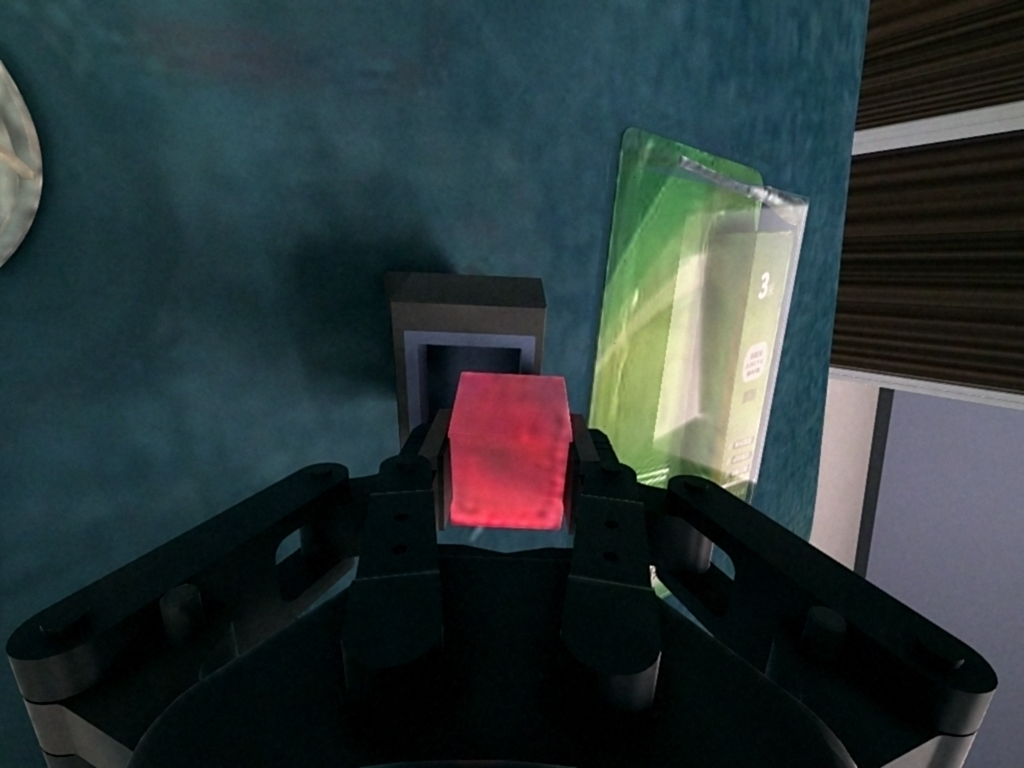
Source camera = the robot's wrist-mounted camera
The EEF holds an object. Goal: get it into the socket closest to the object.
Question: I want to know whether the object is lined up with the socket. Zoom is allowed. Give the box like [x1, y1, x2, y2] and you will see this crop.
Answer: [350, 250, 660, 560]
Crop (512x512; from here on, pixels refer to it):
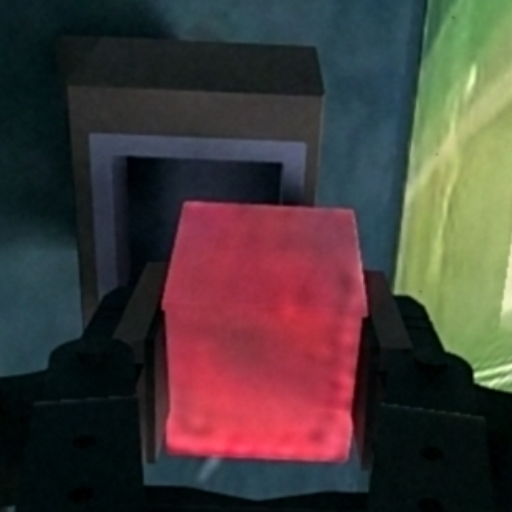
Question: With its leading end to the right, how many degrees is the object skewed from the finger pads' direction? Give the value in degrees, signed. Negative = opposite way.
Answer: 0
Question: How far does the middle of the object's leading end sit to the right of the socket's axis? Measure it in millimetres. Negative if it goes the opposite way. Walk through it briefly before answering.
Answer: Leading end at (265,277), socket at (197,239)
Gap along the axis ≈ 5.3 mm
Pushed straight in, it lands at (265,265)
Its miss has a component of 70.5 px to the right
Scale that way ≈ 4.57 px/mm
Offset = 70.5 / 4.57 = 15.4 mm
Answer: 15.4
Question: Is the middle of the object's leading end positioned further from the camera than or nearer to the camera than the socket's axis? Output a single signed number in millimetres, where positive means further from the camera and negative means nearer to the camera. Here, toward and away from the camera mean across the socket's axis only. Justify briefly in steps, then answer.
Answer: Leading end at (265,277), socket at (197,239)
Gap along the axis ≈ 5.3 mm
Pushed straight in, it lands at (265,265)
Its miss has a component of 18.8 px further from the camera
Scale that way ≈ 4.03 px/mm
Offset = 18.8 / 4.03 = 4.7 mm
Answer: 4.7
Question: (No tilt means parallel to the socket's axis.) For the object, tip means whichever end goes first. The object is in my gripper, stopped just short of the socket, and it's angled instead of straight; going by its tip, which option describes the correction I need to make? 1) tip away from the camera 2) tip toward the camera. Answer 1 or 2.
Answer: 1
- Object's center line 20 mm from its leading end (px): (262,337)
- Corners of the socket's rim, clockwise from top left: (111,155), (284,162), (275,316), (118,309)
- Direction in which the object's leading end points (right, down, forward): [0.02, -0.52, 0.85]
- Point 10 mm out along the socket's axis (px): (193,261)
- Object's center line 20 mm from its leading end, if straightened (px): (264,329)
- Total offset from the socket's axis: 16.1 mm
